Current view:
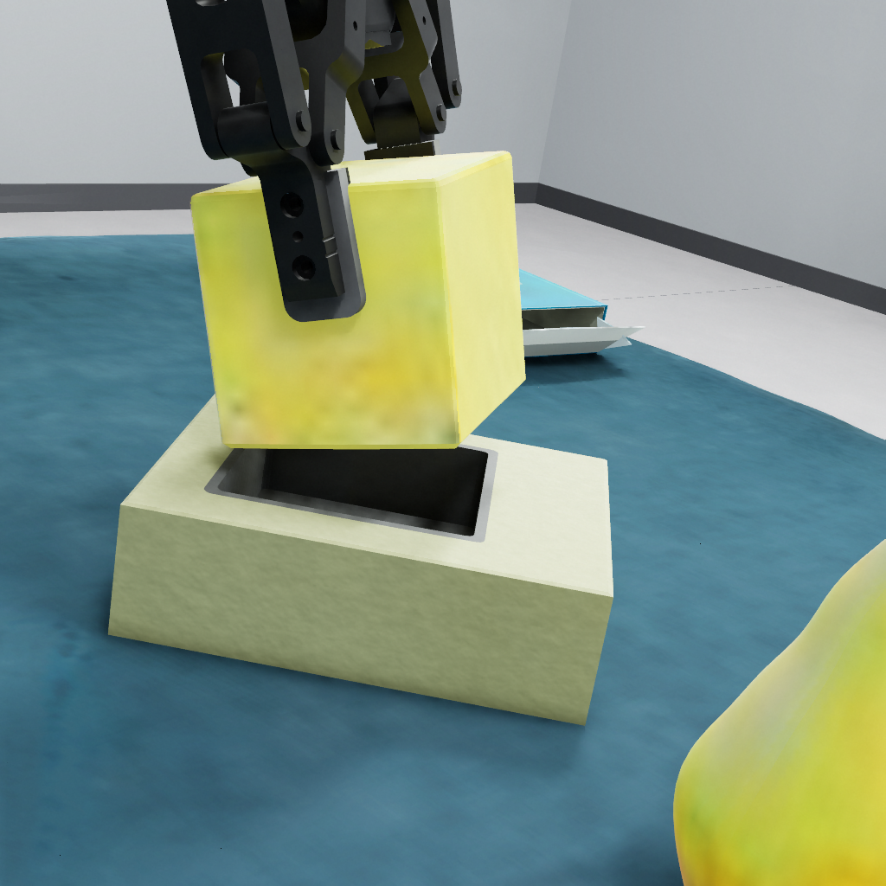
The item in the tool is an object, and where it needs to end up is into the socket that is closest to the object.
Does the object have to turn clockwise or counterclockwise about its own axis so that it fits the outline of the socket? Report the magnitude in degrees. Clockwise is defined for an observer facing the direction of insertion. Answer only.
13° counterclockwise
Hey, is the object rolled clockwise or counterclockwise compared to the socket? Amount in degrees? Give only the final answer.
13° clockwise
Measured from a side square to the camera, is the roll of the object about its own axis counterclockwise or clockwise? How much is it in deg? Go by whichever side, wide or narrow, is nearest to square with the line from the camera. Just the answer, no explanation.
22° clockwise
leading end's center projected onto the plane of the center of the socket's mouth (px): x=372, y=472
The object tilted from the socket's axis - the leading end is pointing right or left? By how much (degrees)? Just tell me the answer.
15° right
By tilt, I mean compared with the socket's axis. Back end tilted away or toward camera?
away
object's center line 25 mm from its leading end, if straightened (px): x=394, y=334
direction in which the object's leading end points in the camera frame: [0.09, 0.96, 0.27]
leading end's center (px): x=381, y=415
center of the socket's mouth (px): x=363, y=469
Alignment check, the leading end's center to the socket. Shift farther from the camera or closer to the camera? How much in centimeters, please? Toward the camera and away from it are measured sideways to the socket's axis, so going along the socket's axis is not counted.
0.10 cm farther
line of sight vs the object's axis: 75°
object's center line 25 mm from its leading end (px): x=372, y=332
